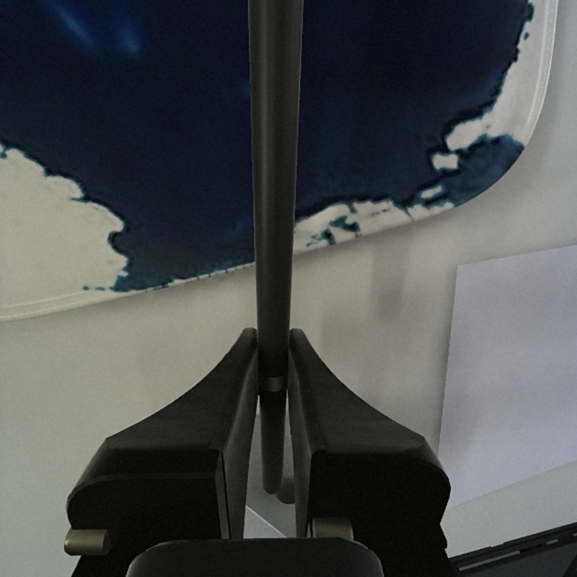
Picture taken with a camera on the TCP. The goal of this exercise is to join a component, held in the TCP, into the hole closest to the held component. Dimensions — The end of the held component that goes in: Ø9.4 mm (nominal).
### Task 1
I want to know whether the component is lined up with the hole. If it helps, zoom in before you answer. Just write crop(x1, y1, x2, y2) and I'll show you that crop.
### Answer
crop(210, 400, 340, 530)
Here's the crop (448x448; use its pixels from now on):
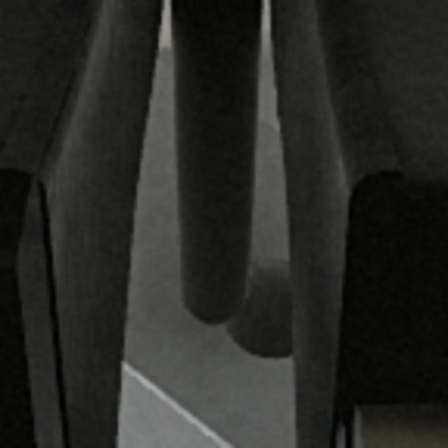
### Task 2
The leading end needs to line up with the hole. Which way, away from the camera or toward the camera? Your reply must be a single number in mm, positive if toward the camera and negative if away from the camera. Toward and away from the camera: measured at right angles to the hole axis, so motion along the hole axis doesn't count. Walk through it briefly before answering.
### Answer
Leading end at (214, 309), hole at (273, 306)
Gap along the axis ≈ 1.9 mm
Pushed straight in, it lands at (214, 320)
Its miss has a component of 14.7 px toward the camera
Scale that way ≈ 8.12 px/mm
Offset = 14.7 / 8.12 = 1.8 mm
Answer: -1.8
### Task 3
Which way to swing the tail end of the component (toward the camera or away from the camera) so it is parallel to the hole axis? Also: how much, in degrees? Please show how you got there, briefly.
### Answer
Leading end at (214, 309)
30 mm back along its center line: (216, 123)
If it were straight, that would be at (215, 124)
The difference has a component of 0.8 px away from the camera
At about 7.55 px/mm, that's 0.8 / 7.55 = 0.1 mm
Its tail end leans asin(0.1 / 30) = 0° that way
Answer: 0°
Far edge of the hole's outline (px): (272, 258)
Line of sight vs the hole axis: 35°
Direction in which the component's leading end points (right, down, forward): [-0.02, 0.92, 0.38]
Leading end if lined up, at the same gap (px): (273, 295)
